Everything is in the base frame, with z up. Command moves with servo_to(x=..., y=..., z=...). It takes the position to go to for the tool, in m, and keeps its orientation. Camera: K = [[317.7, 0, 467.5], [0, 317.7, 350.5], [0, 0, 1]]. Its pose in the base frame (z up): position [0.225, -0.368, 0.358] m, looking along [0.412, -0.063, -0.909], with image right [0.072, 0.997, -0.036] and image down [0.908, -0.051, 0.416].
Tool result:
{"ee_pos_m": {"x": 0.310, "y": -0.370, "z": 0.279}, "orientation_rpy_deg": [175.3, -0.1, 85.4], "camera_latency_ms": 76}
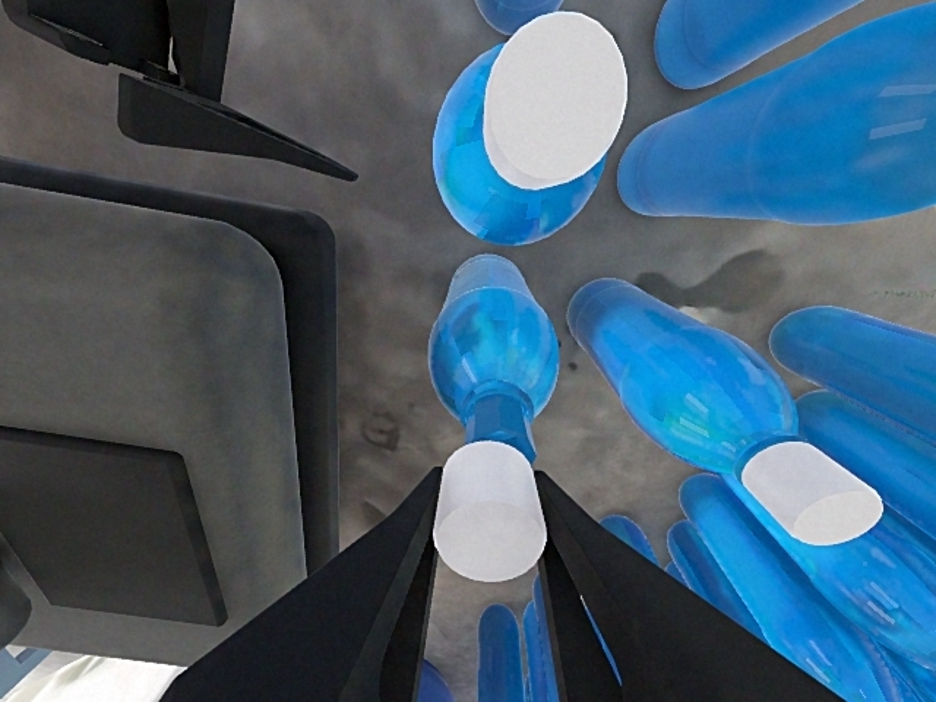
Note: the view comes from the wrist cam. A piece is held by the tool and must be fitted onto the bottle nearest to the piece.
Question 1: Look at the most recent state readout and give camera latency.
76 ms
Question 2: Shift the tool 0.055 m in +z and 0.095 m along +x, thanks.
servo_to(x=0.405, y=-0.370, z=0.334)
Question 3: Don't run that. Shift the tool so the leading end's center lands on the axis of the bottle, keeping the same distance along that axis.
servo_to(x=0.307, y=-0.365, z=0.279)
